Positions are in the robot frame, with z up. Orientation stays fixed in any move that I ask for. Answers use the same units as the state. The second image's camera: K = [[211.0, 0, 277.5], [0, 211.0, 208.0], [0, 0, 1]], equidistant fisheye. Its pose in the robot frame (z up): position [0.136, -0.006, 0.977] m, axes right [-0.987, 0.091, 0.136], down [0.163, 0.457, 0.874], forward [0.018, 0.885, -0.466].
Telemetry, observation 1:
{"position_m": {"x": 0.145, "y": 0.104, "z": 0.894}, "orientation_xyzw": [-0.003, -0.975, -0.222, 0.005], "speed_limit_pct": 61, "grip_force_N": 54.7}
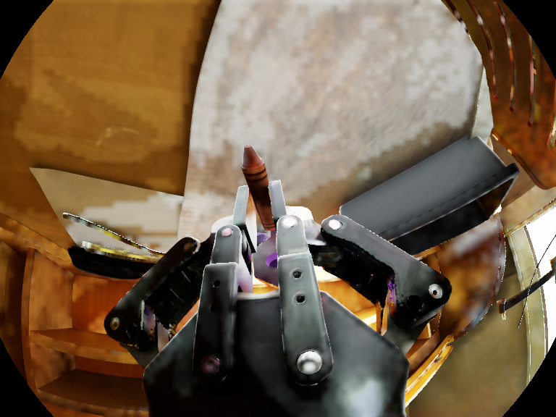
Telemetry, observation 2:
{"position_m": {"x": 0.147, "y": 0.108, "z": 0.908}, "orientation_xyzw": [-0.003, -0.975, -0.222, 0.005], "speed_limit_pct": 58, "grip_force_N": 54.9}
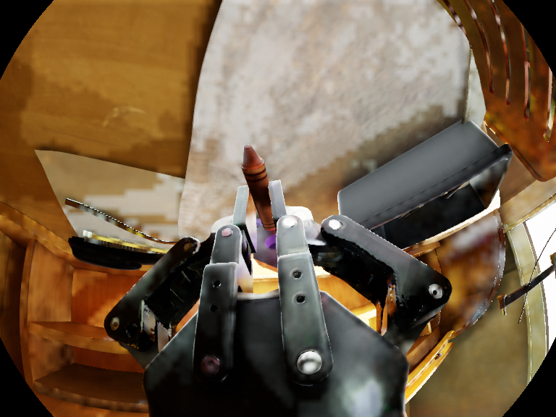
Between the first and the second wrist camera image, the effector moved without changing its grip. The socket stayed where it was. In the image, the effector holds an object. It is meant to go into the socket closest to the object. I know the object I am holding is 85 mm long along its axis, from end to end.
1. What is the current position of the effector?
{"x": 0.147, "y": 0.108, "z": 0.908}
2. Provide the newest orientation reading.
[-0.003, -0.975, -0.222, 0.005]
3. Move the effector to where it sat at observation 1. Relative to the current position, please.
{"x": -0.002, "y": -0.004, "z": -0.014}
